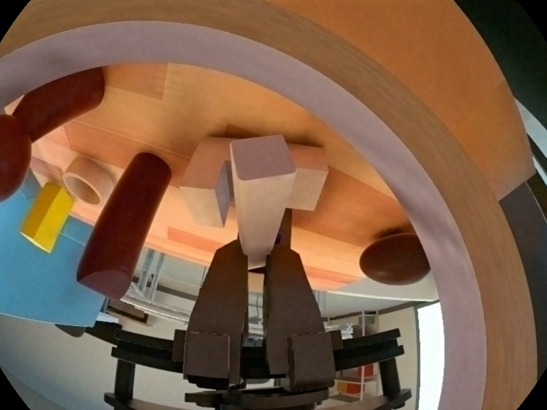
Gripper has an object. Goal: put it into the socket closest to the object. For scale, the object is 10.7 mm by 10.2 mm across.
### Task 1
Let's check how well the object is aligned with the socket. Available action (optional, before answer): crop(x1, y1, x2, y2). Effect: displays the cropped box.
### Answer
crop(200, 190, 330, 320)
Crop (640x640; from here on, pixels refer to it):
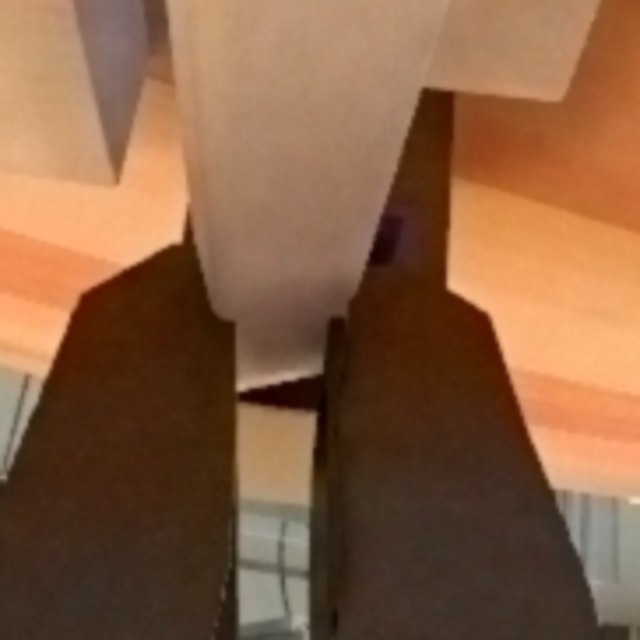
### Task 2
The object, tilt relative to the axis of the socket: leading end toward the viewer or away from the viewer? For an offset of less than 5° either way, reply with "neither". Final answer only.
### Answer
Away
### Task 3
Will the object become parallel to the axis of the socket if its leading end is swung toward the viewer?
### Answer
Yes
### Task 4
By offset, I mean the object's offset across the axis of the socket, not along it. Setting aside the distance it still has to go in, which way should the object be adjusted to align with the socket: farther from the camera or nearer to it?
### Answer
Farther
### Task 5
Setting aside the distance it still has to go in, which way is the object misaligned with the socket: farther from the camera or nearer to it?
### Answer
Nearer
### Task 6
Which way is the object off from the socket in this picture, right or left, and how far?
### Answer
Left, 5.2 mm
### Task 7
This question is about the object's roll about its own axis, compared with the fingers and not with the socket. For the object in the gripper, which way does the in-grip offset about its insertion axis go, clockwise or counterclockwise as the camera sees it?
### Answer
counterclockwise
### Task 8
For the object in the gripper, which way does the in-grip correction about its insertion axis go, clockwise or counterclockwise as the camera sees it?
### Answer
clockwise
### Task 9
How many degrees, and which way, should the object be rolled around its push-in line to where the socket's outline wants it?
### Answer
20.0° clockwise.
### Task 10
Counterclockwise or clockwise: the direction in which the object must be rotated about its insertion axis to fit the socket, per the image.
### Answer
clockwise
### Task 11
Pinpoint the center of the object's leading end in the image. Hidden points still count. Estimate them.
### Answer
[267, 332]
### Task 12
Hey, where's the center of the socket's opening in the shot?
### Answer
[333, 266]
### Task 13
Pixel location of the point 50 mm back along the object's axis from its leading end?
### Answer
[287, 76]
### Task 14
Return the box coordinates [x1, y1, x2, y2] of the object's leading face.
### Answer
[200, 271, 336, 395]
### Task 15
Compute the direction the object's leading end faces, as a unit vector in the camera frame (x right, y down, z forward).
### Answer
[-0.10, 0.48, 0.87]
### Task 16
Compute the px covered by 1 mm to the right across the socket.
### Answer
10.1
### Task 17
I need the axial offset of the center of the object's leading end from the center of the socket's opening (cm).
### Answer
0.29 cm
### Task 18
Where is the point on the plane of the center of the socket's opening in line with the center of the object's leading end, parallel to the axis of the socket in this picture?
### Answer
[266, 343]
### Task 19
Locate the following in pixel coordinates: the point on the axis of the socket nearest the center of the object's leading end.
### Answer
[336, 254]
